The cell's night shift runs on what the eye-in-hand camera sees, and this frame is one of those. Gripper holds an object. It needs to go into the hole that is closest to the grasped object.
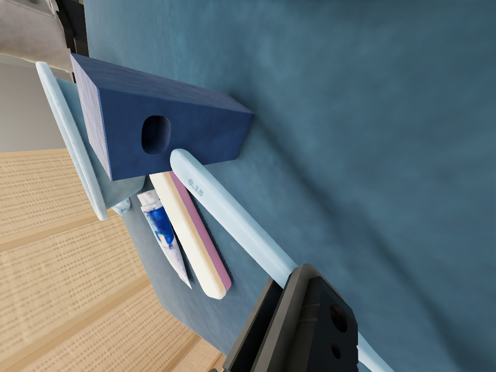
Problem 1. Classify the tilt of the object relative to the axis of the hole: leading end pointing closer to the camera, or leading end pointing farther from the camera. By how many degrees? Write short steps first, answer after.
If it were straight, the object would be seen about 44° from end-on
It's seen about 56° from end-on
Its back end leans 56 - 44 = 12° farther from the camera, so its leading end points closer to the camera
=> 12° closer
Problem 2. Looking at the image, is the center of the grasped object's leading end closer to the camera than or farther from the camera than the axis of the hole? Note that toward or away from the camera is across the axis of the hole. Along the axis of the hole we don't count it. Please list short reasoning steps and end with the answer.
Leading end at (172, 152), hole at (156, 136)
Gap along the axis ≈ 4.3 mm
Pushed straight in, it lands at (168, 147)
Its miss has a component of 16.2 px farther from the camera
Scale that way ≈ 1.81 px/mm
Offset = 16.2 / 1.81 = 9.0 mm
=> farther
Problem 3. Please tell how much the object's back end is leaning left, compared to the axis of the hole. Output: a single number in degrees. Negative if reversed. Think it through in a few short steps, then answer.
Leading end at (172, 152)
50 mm back along its center line: (240, 226)
If it were straight, that would be at (236, 225)
The difference has a component of 2.8 px right
At about 2.4 px/mm, that's 2.8 / 2.4 = 1.2 mm
Its back end leans asin(1.2 / 50) = 1° that way, so its leading end points left
=> -1
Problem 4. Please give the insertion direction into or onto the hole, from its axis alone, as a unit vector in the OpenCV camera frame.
[-0.67, -0.65, 0.35]
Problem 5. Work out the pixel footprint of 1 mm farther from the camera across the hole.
2.0
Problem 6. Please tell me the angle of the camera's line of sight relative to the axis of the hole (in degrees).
37
